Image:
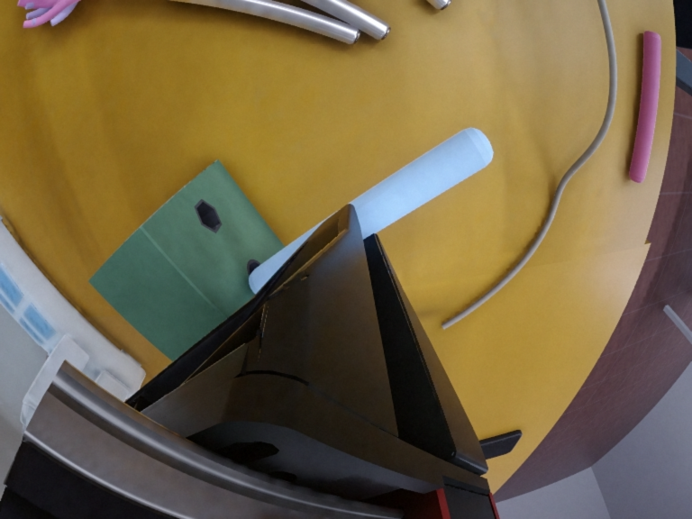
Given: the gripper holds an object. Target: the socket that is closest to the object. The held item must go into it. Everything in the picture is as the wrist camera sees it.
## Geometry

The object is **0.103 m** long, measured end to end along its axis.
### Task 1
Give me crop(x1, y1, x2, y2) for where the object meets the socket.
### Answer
crop(200, 230, 310, 340)
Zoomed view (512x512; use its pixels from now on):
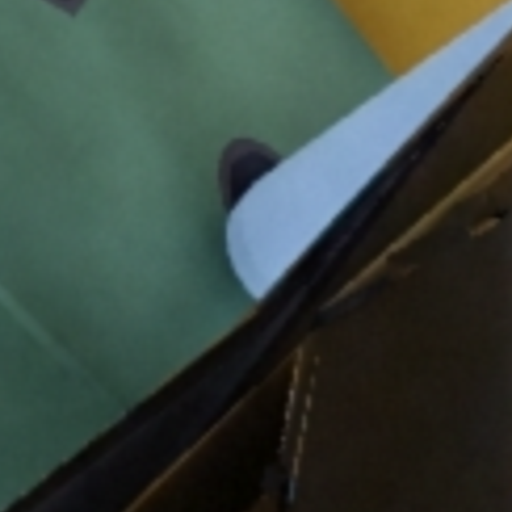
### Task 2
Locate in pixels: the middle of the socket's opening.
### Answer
(278, 217)
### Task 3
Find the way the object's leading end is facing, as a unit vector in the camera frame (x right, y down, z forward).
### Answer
[-0.78, 0.47, 0.41]
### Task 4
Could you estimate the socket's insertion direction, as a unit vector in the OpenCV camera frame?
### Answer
[-0.86, 0.44, 0.25]
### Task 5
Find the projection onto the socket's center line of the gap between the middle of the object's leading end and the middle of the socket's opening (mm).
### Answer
2
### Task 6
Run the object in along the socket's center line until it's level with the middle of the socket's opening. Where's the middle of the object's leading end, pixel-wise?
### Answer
(253, 272)
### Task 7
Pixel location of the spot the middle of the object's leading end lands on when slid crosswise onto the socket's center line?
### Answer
(296, 207)
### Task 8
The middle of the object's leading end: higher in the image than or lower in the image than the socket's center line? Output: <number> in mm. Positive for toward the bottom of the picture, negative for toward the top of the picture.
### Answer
3
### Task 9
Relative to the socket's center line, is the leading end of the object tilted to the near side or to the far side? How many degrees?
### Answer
9° to the far side
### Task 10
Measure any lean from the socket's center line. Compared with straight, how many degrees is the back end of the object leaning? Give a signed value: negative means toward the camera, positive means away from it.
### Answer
-9°
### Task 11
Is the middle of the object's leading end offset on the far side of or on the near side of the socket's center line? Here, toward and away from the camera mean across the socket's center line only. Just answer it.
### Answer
Near side
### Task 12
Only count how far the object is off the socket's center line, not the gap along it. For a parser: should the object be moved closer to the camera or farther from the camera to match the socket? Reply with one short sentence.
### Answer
It should be moved farther from the camera.
